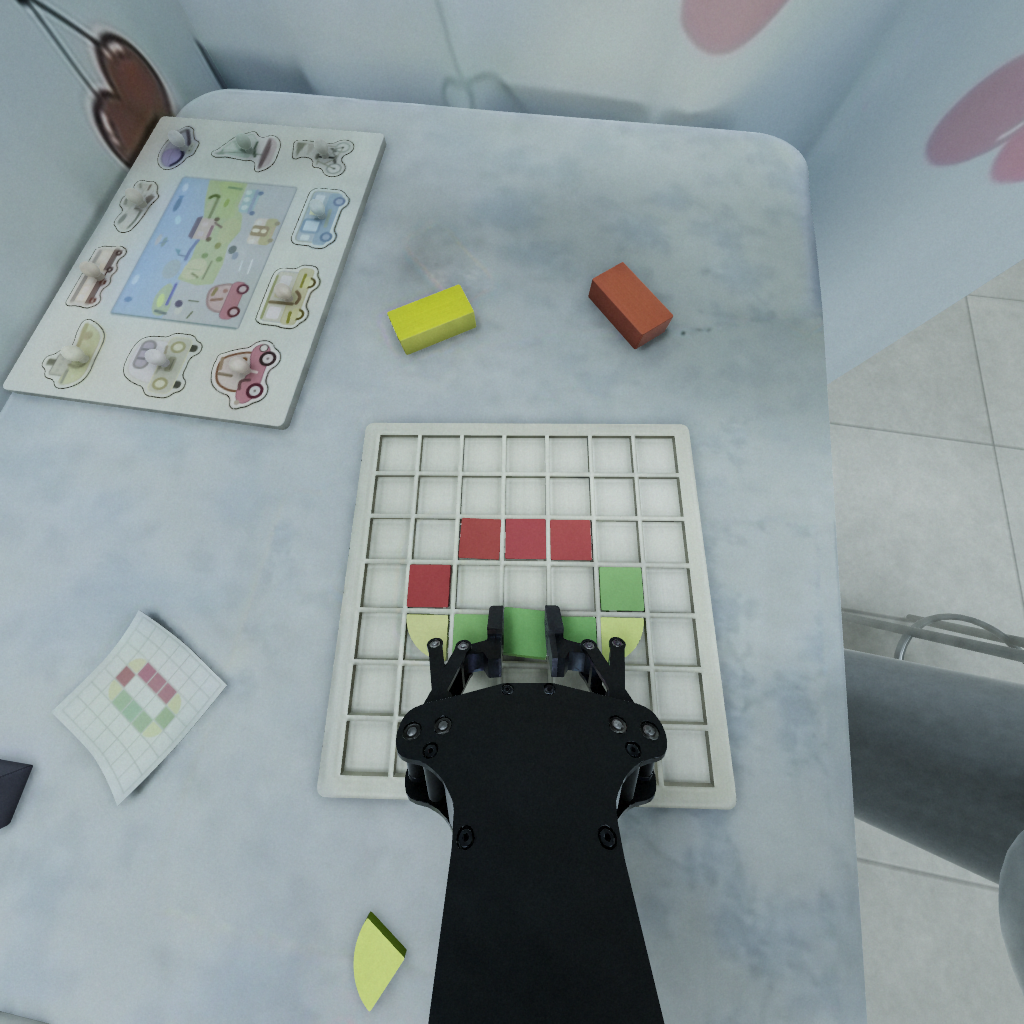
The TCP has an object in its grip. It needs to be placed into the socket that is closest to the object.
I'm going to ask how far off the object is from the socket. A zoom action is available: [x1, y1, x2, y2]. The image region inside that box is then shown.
[460, 580, 580, 700]
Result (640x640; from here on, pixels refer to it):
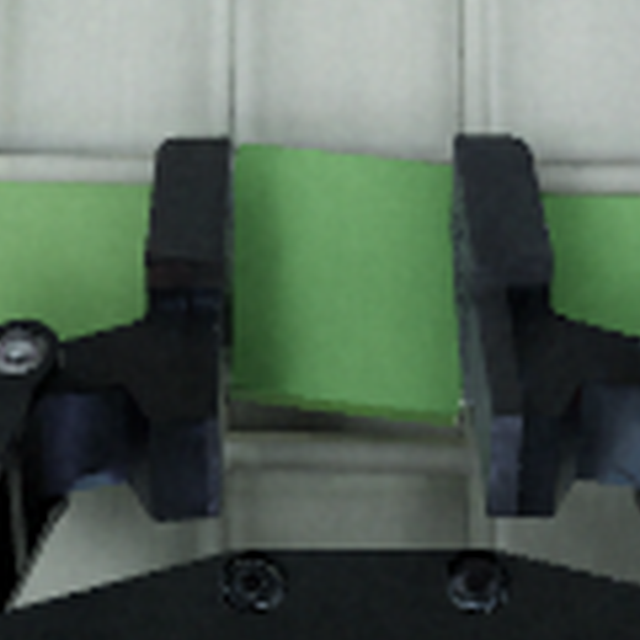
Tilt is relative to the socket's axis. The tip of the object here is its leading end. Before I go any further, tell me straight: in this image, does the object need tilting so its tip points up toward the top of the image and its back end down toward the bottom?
Yes
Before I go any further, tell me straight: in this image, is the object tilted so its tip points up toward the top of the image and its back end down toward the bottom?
No
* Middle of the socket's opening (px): [346, 313]
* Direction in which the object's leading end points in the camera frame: [0.01, 0.67, 0.74]
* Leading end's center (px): [342, 283]
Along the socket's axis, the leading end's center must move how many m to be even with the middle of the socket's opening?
Unclear when looking along the axis: probably 0.0000 to 0.0160 m. A side view would settle it.
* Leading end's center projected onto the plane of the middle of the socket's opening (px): [341, 270]
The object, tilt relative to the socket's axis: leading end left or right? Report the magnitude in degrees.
Can't tell exactly from this view: probably between 24° left and 6° right. I'd look again from closer, or from another side.
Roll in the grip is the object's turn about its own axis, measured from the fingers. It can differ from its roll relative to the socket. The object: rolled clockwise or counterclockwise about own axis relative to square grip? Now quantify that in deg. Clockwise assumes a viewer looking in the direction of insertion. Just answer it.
7° clockwise
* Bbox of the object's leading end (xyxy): [204, 155, 469, 427]
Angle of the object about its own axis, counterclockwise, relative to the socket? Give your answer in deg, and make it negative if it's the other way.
-5
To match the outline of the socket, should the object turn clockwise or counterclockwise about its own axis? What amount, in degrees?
5° counterclockwise
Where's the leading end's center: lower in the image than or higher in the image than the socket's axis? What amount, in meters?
0.0046 m higher
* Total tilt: 29°
